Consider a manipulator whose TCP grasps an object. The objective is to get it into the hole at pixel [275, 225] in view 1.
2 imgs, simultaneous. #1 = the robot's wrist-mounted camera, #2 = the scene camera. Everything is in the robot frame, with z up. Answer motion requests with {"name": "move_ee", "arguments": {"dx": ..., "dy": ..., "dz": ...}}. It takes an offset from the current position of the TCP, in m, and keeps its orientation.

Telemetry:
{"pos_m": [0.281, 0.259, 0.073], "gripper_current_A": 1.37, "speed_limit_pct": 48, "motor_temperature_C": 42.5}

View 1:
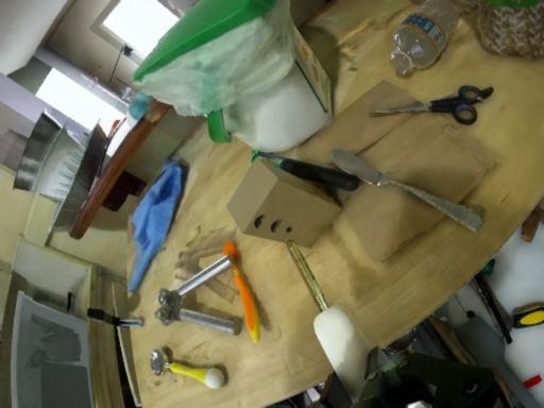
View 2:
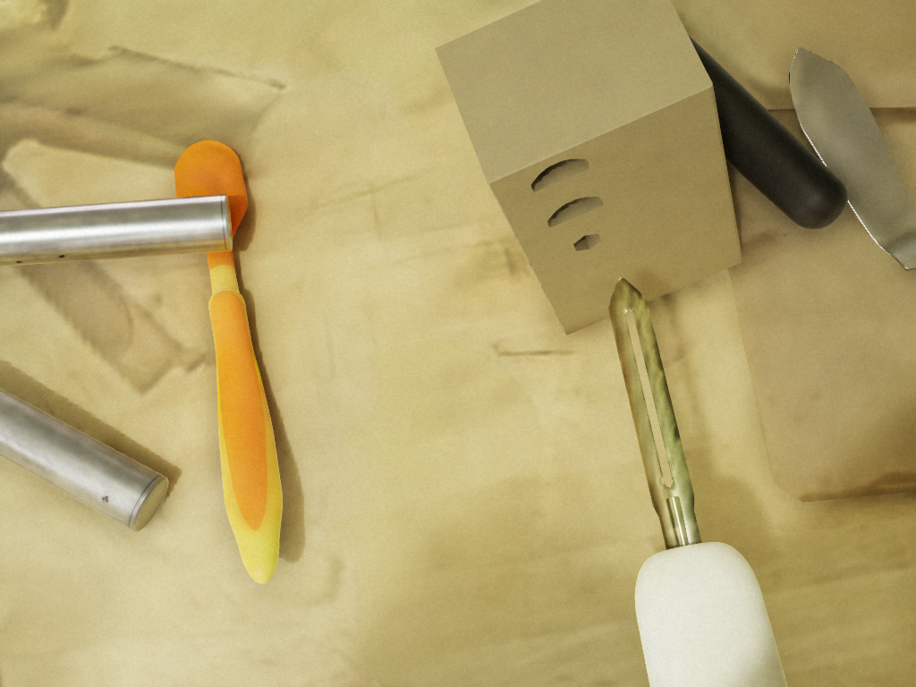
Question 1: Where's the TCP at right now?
[0.281, 0.259, 0.073]
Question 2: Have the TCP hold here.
{"name": "move_ee", "arguments": {"dx": 0.000, "dy": 0.000, "dz": 0.000}}
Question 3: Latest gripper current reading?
1.37 A
